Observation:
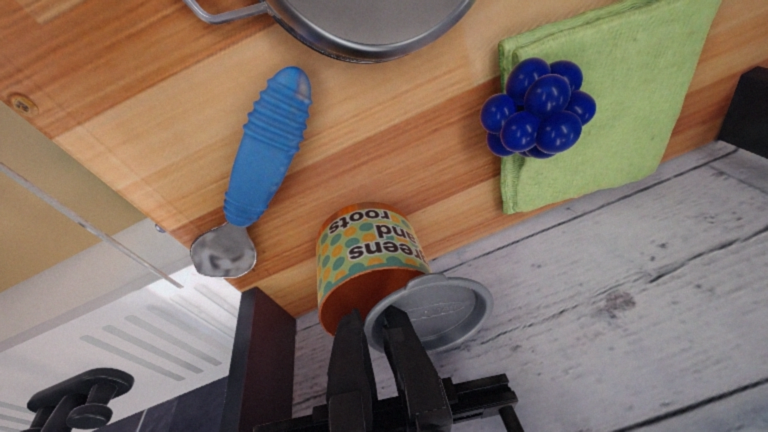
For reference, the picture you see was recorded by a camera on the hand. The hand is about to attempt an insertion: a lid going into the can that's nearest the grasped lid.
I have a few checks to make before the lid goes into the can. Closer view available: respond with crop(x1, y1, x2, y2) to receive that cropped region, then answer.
crop(220, 42, 610, 432)
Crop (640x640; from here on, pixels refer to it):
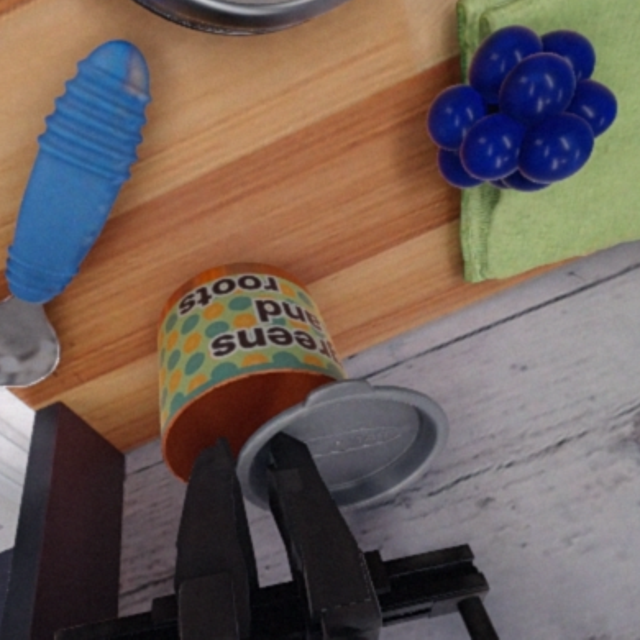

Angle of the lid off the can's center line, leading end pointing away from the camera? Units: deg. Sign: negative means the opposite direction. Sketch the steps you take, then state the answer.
Leading end at (338, 442)
10 mm back along its center line: (347, 471)
If it were straight, that would be at (348, 471)
The difference has a component of 0.4 px farther from the camera
At about 1.77 px/mm, that's 0.4 / 1.77 = 0.2 mm
Its rear end leans asin(0.2 / 10) = 1° that way, so its leading end points closer to the camera
So: -1
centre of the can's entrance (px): (264, 439)
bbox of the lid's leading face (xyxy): [251, 384, 421, 488]
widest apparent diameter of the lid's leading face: 175 px
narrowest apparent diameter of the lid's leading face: 94 px
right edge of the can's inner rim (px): (358, 412)
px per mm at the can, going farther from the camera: 1.9
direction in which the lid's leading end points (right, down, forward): [-0.17, -0.63, 0.76]
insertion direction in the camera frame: [-0.19, -0.60, 0.77]
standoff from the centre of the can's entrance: 5.6 mm
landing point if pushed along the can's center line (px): (332, 427)
